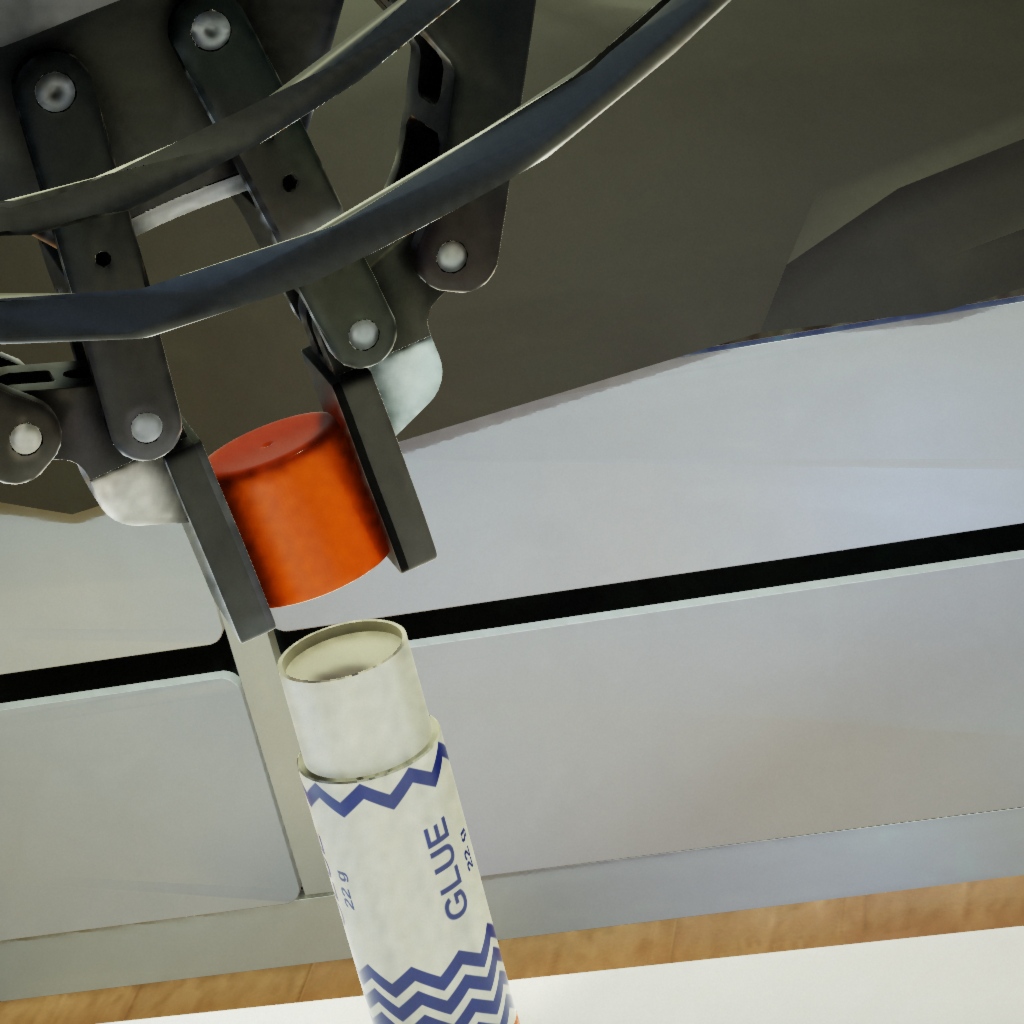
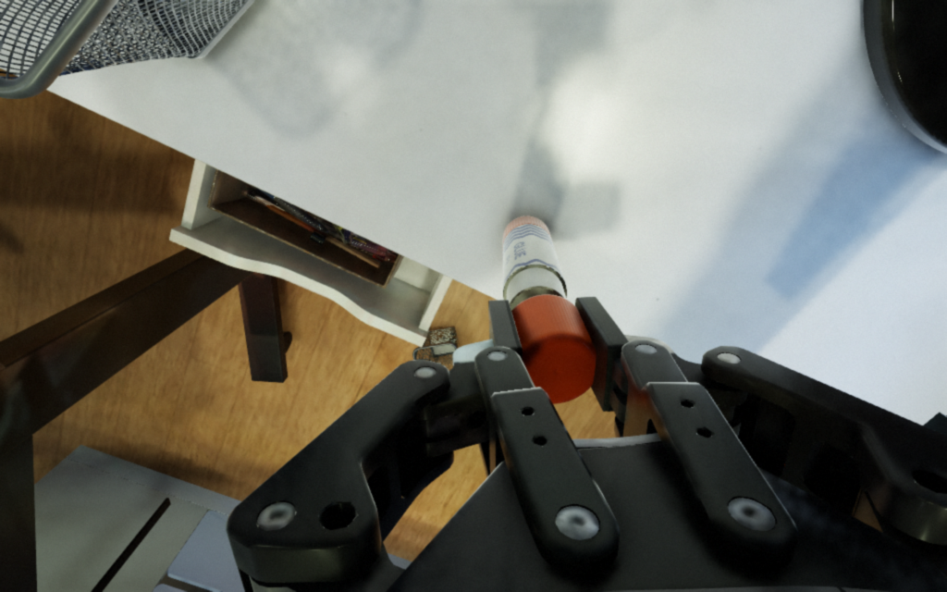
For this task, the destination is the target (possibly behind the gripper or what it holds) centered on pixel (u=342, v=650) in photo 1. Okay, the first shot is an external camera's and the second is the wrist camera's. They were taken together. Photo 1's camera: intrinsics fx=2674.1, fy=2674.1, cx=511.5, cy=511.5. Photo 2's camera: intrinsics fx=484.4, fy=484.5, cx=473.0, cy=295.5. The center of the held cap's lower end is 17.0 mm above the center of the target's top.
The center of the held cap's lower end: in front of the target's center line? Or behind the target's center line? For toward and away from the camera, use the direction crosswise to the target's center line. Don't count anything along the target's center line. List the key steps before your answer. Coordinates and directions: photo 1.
Photo 1: leading end at (319, 570), target at (342, 650)
Photo 2: leading end at (542, 328), target at (538, 314)
Let g be the gap along the axis, d the offset away from photo 1's camera, and s the offset to the right in photo 1
s ≈ 0.0 mm
In photo 1 it looks 14.3 mm out along the axis: 0.91 g + 0.41 d = 14.3
In photo 2 it looks 5.0 mm out along the axis: 0.44 g + 0.85 d - 0.27 s = 5.0
Solving: g = 17.0 mm, d = -2.9 mm
Answer: In front
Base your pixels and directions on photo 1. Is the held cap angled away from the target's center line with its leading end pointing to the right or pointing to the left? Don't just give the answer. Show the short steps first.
Leading end at (319, 570)
20 mm back along its center line: (276, 467)
If it were straight, that would be at (290, 465)
The difference has a component of 13.6 px to the left
At about 5.9 px/mm, that's 13.6 / 5.9 = 2.3 mm
Its rear end leans asin(2.3 / 20) = 7° that way, so its leading end points to the right
Answer: Right
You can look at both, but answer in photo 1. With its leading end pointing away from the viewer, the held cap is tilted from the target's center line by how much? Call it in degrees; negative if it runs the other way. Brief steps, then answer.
Leading end at (319, 570)
20 mm back along its center line: (276, 467)
If it were straight, that would be at (290, 465)
The difference has a component of 3.0 px away from the viewer
At about 2.02 px/mm, that's 3.0 / 2.02 = 1.5 mm
Its rear end leans asin(1.5 / 20) = 4° that way, so its leading end points toward the viewer
Answer: -4
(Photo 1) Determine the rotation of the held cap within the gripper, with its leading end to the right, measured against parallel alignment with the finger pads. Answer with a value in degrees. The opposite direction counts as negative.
+1
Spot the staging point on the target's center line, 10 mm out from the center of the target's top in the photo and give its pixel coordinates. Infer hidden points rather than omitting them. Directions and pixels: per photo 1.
(328, 599)
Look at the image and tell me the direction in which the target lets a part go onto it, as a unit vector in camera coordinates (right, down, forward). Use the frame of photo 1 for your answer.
[0.22, 0.90, 0.38]
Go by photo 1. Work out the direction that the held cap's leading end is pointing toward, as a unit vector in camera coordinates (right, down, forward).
[0.34, 0.88, 0.32]
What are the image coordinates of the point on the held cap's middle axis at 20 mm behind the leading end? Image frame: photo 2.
(554, 363)
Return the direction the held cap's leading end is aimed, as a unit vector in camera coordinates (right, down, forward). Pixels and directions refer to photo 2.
[-0.05, -0.48, 0.87]
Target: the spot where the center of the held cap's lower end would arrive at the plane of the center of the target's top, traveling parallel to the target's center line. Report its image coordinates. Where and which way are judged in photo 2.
(539, 307)
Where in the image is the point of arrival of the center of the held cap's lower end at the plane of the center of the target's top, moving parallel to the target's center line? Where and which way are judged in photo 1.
(343, 657)
